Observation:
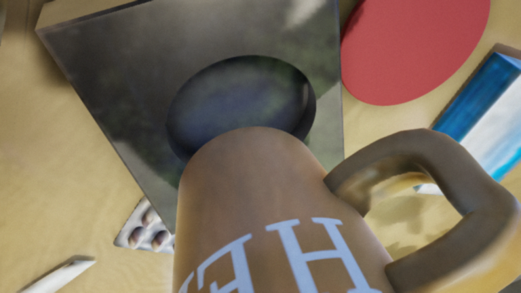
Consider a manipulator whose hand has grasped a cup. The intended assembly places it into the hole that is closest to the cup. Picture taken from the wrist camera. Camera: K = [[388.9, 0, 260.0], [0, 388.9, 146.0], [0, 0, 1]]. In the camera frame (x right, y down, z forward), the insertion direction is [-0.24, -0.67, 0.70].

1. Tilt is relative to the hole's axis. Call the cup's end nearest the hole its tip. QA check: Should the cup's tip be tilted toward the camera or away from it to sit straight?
The tip should be tilted 11.0° toward the camera.
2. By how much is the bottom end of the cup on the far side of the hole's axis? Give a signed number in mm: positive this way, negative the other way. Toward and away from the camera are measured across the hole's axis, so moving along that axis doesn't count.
32.4
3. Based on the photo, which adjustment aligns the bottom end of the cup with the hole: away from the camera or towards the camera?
Towards
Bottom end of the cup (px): (249, 184)
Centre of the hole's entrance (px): (243, 123)
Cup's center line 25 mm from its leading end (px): (258, 215)
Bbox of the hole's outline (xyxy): [165, 55, 316, 175]
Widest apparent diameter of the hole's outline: 154 px
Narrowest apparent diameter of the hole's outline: 116 px
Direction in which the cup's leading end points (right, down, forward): [-0.21, -0.53, 0.82]
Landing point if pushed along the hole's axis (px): (244, 167)
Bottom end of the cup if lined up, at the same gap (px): (249, 140)
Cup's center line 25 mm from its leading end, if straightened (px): (260, 221)
